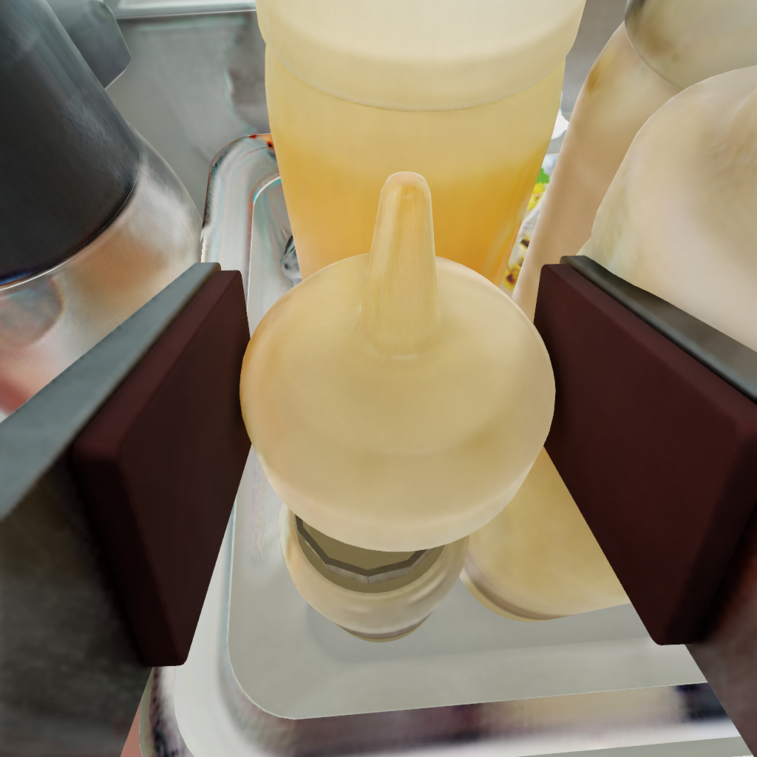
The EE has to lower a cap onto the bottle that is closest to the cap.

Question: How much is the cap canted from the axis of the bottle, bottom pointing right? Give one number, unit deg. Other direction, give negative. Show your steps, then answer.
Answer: Bottom at (394, 415)
30 mm back along its center line: (401, 272)
If it were straight, that would be at (395, 293)
The difference has a component of 7.9 px right
At about 9.53 px/mm, that's 7.9 / 9.53 = 0.8 mm
Its upper end leans asin(0.8 / 30) = 2° that way, so its bottom points left
So: -2
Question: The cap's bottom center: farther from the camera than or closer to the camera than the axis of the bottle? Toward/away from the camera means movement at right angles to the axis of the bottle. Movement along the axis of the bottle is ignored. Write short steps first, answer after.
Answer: Bottom at (394, 415), bottle at (370, 491)
Gap along the axis ≈ 43.1 mm
Pushed straight on, it lands at (393, 495)
Its miss has a component of 4.7 px closer to the camera
Scale that way ≈ 4.29 px/mm
Offset = 4.7 / 4.29 = 1.1 mm
So: Closer
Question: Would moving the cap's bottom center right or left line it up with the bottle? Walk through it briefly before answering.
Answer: Bottom at (394, 415), bottle at (370, 491)
Gap along the axis ≈ 43.1 mm
Pushed straight on, it lands at (393, 495)
Its miss has a component of 22.4 px right
Scale that way ≈ 4.36 px/mm
Offset = 22.4 / 4.36 = 5.1 mm
So: Left
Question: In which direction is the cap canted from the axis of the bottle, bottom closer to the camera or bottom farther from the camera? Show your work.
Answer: Bottom at (394, 415)
30 mm back along its center line: (401, 272)
If it were straight, that would be at (395, 293)
The difference has a component of 21.0 px farther from the camera
At about 7.47 px/mm, that's 21.0 / 7.47 = 2.8 mm
Its upper end leans asin(2.8 / 30) = 5° that way, so its bottom points closer to the camera
So: Closer
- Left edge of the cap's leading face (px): (256, 421)
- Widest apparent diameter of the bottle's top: 158 px
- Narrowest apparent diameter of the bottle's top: 151 px
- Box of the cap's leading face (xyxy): [256, 313, 532, 555]
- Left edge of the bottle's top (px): (291, 496)
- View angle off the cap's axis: 30°
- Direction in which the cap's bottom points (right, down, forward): [0.00, 0.57, 0.82]
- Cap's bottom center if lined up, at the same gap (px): (360, 411)
